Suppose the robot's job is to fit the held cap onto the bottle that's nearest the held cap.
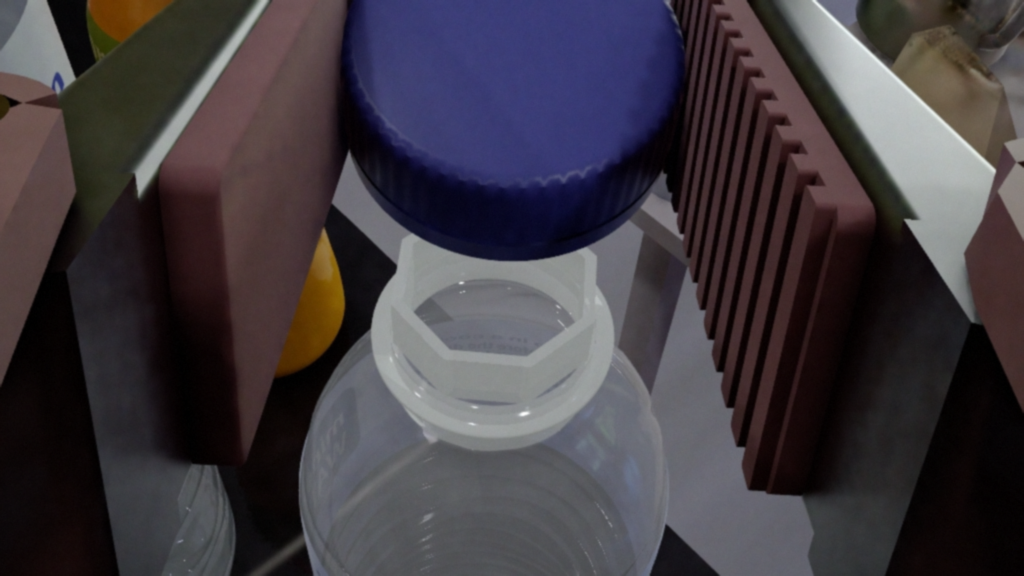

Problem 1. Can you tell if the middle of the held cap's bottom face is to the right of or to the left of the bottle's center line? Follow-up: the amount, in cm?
0.03 cm right
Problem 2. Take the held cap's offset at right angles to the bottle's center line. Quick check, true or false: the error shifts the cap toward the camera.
True
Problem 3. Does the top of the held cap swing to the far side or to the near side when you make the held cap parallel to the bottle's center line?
far side
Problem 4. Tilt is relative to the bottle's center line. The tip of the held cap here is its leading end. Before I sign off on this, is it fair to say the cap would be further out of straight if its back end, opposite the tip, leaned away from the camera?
No
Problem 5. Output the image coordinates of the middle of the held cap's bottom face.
[508, 120]
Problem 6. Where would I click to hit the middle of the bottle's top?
[496, 279]
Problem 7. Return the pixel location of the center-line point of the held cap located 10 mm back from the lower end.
[513, 53]
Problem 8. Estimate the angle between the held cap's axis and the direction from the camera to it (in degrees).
36.2
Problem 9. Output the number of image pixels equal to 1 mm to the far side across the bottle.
6.5
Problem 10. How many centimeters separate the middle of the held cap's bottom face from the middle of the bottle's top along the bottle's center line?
2.97 cm
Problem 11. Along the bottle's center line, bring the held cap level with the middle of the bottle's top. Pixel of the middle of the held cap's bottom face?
[497, 301]
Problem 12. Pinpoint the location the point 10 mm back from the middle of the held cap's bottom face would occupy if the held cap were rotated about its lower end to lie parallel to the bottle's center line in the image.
[513, 39]
